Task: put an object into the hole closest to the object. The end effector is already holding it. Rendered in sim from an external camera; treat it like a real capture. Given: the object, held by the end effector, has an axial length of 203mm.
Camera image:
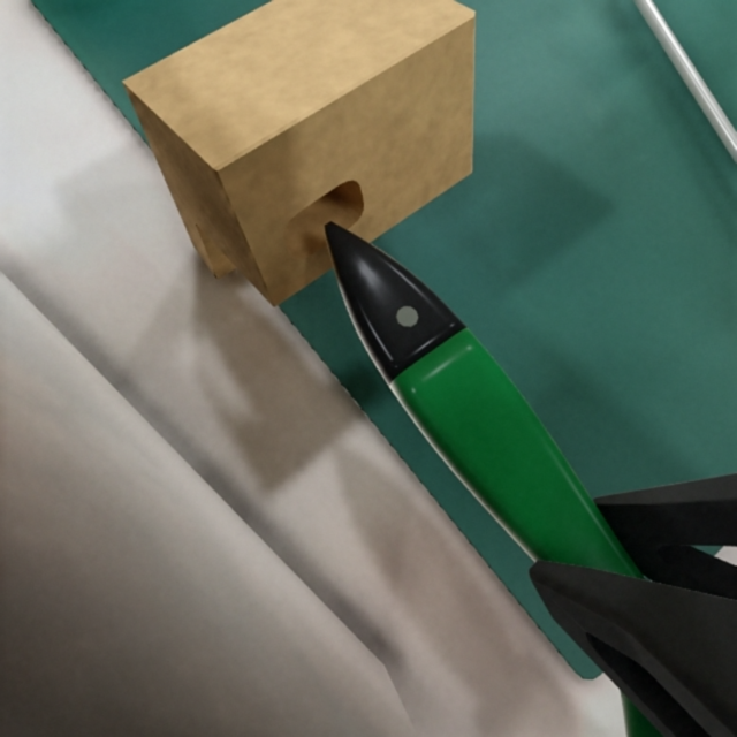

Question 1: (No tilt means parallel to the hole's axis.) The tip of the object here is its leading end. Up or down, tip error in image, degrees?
Up 10°
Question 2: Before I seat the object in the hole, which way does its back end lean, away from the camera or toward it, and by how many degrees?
Away from the camera, by 18 degrees.
